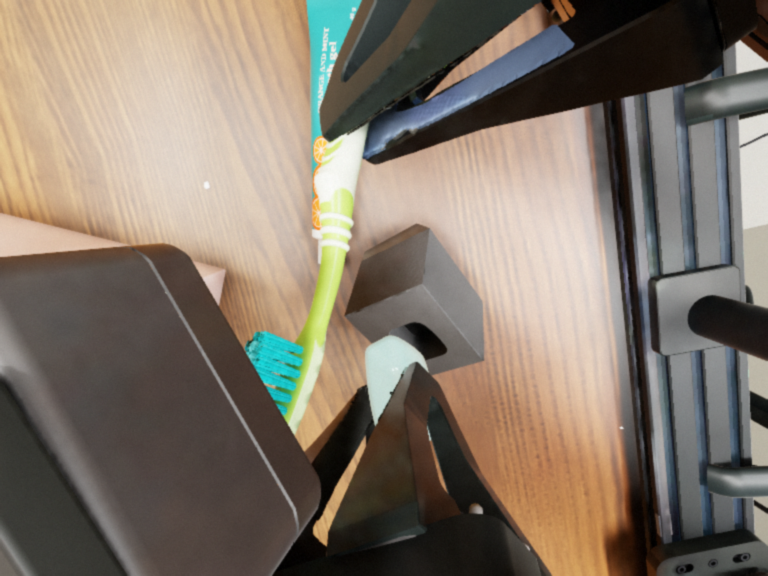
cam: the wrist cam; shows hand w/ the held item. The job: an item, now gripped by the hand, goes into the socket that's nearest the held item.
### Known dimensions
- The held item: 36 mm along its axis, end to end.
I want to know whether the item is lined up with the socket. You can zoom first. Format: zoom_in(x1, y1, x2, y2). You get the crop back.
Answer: zoom_in(300, 210, 480, 390)
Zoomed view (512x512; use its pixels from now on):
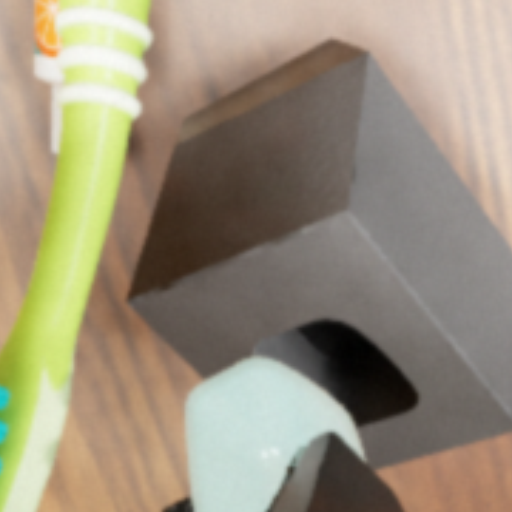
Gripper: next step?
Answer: Tilt the item's rear end 16° left, pivoting on its leading end. Move the item 9.3 mm right and 8.0 mm to the far side. Then push it straight in.
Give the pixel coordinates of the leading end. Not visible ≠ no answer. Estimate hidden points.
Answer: [263, 396]
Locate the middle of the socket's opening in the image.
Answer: [332, 377]
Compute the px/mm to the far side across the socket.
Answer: 4.3
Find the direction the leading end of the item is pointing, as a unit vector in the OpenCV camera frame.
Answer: [-0.12, -0.71, 0.69]
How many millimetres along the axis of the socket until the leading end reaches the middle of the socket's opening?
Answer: 12.0 mm
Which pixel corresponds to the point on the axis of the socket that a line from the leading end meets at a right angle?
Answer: [324, 442]
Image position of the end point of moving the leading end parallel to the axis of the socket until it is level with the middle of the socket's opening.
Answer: [275, 332]
